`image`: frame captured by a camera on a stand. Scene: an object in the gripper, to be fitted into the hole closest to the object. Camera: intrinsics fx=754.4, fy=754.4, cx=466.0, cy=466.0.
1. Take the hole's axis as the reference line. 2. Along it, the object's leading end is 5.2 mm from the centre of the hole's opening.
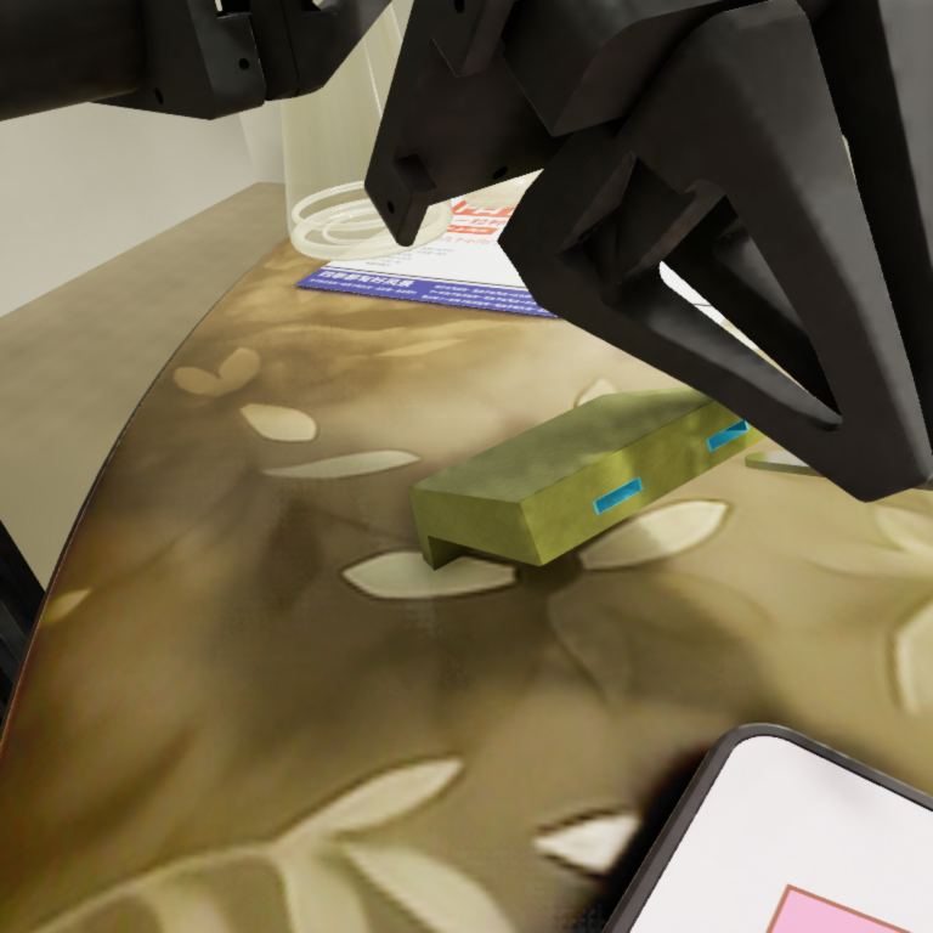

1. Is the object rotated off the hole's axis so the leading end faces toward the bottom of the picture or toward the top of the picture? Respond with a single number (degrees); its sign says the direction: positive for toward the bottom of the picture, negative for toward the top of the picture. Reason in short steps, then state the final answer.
Leading end at (751, 457)
10 mm back along its center line: (790, 461)
If it were straight, that would be at (789, 458)
The difference has a component of 3.3 px toward the bottom of the picture
At about 4.84 px/mm, that's 3.3 / 4.84 = 0.7 mm
Its back end leans asin(0.7 / 10) = 4° that way, so its leading end points toward the top of the picture
So: -4

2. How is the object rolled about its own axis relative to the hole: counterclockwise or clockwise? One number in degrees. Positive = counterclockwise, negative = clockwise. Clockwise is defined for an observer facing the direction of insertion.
-12

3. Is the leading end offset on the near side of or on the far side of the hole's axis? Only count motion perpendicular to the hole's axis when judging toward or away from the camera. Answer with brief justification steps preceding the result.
Leading end at (751, 457), hole at (728, 434)
Gap along the axis ≈ 5.2 mm
Pushed straight in, it lands at (733, 457)
Its miss has a component of 5.2 px to the far side
Scale that way ≈ 3.3 px/mm
Offset = 5.2 / 3.3 = 1.6 mm
So: Far side
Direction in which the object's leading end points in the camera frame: [-0.47, -0.10, 0.88]
